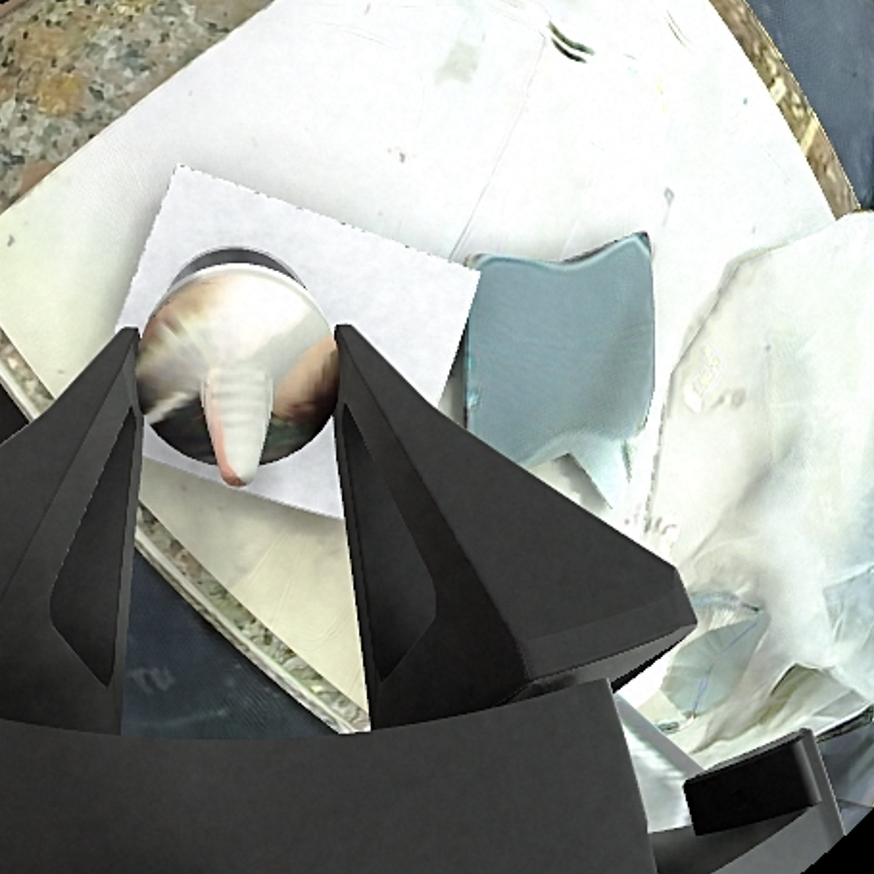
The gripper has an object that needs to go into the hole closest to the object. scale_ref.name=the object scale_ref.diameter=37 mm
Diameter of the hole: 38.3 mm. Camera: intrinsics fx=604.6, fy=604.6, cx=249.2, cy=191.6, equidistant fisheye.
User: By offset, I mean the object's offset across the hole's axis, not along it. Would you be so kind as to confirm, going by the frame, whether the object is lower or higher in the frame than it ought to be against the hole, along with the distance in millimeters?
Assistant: Lower, 3.9 mm
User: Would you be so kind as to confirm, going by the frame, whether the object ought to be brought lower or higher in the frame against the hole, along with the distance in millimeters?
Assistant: Higher, 3.9 mm
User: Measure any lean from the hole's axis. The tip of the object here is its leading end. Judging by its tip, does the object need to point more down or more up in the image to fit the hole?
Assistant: down
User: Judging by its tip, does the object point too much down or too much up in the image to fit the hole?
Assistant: up
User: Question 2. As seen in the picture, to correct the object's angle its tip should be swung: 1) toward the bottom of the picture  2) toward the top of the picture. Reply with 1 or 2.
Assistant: 1
